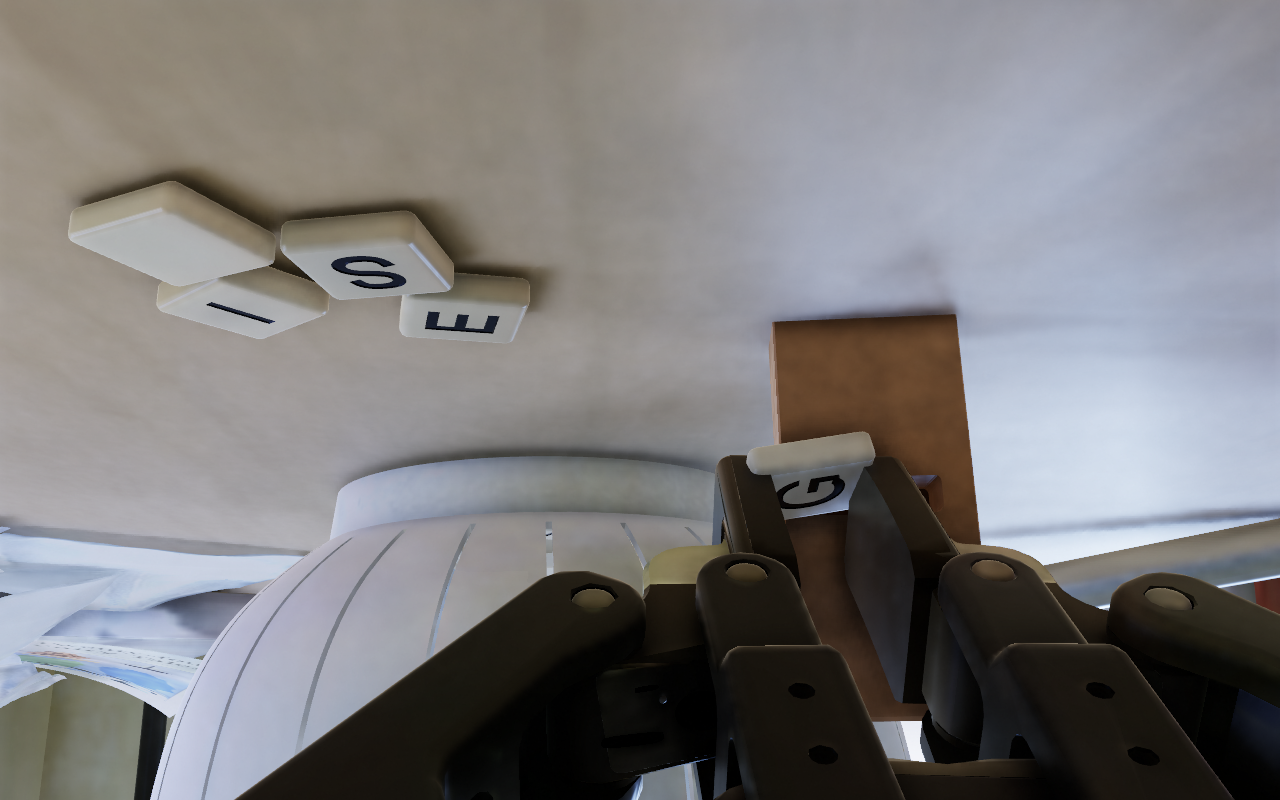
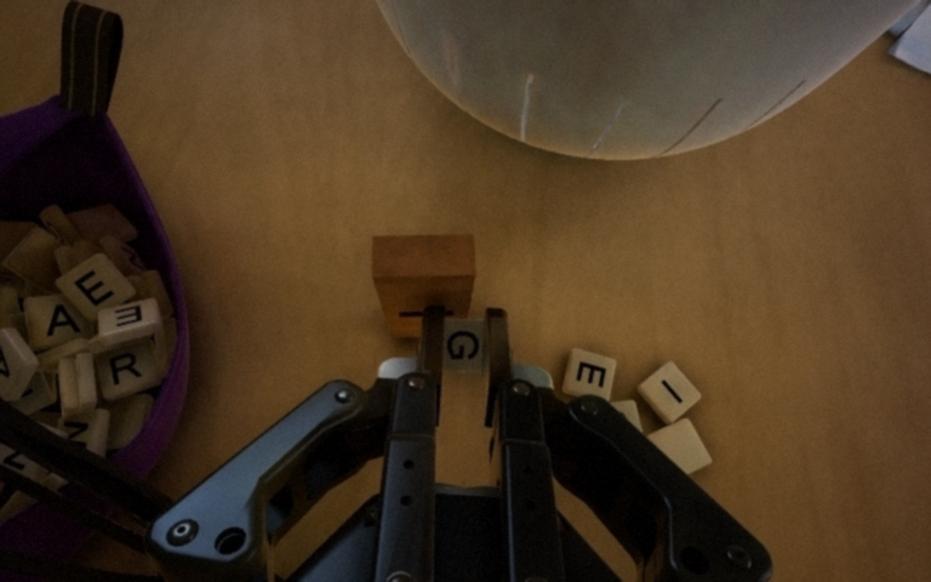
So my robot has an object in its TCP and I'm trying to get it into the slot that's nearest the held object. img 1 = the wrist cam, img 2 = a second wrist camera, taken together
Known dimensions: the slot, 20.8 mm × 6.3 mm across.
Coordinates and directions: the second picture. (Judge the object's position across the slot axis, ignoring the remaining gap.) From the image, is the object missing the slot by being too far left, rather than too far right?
No
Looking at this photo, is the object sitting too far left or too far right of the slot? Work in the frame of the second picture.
It's sitting too far right.
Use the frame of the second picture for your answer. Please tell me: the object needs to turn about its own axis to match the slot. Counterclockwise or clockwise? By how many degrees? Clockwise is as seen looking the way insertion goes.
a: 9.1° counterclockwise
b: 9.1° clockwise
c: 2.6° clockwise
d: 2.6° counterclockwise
b
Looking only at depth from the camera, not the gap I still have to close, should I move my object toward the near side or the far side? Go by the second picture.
Toward the far side.
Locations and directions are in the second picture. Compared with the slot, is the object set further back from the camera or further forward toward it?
Further forward
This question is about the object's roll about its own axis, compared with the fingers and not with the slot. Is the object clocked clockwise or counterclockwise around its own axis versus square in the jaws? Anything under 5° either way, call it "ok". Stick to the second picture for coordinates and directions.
Counterclockwise
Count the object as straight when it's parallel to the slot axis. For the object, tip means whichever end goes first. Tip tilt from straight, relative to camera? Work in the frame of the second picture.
14.9° toward the camera.
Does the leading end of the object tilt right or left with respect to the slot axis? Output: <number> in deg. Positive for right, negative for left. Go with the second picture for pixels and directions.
3.7
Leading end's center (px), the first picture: [798, 506]
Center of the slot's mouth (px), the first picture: [880, 495]
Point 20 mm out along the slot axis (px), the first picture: [899, 469]
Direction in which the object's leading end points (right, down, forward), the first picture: [0.01, 0.52, 0.85]
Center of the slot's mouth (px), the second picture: [426, 314]
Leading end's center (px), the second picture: [464, 319]
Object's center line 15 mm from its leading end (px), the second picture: [463, 360]
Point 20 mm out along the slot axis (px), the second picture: [427, 366]
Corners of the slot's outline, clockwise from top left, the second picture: [397, 312], [454, 310], [453, 315], [398, 317]
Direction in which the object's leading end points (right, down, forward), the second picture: [0.03, -0.99, 0.10]
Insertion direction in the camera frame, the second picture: [-0.04, -0.94, 0.35]
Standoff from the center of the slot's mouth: 3 mm
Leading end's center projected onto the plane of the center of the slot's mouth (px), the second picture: [464, 311]
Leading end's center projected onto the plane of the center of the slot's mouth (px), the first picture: [796, 509]
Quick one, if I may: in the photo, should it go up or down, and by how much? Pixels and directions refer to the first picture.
Up, 2 mm
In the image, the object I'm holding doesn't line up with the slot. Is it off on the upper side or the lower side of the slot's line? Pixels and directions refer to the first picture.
lower
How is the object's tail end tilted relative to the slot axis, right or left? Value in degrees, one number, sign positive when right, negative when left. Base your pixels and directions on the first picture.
3.1
